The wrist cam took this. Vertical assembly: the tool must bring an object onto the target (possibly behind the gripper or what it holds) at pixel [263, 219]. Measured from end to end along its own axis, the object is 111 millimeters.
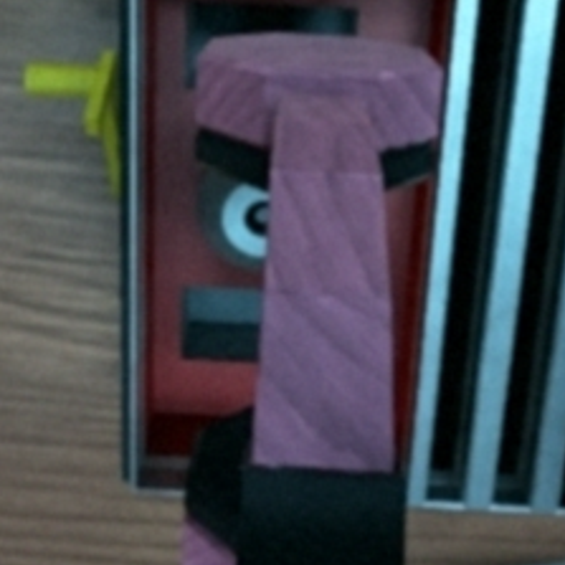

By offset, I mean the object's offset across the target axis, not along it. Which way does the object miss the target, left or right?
right
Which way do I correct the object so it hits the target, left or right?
left
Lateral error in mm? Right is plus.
9.9 mm
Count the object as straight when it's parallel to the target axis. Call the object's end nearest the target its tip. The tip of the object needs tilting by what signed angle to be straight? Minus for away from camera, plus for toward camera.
+5°
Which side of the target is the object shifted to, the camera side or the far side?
The camera side, 3.0 mm.
